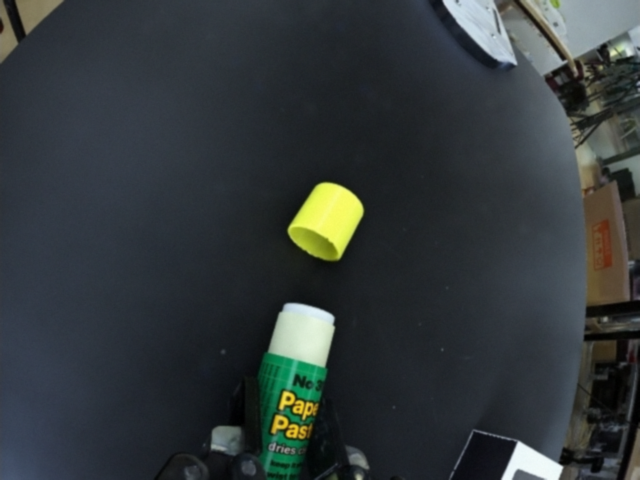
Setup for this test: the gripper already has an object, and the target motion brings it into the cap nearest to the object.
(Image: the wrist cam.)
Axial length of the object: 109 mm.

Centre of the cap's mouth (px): (313, 244)
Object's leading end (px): (309, 311)
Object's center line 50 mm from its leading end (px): (281, 413)
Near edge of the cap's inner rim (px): (318, 233)
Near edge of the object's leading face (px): (313, 306)
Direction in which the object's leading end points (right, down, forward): [0.24, -0.88, 0.41]
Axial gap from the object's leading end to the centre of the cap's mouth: 30.9 mm
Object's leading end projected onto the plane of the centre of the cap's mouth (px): (338, 258)
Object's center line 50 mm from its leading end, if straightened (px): (257, 403)

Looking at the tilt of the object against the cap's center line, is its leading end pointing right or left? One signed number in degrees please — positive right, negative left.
-14

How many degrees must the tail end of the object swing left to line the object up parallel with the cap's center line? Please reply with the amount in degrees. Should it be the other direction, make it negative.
14

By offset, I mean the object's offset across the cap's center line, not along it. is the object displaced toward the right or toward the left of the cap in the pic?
toward the right

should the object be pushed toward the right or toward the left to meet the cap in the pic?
toward the left
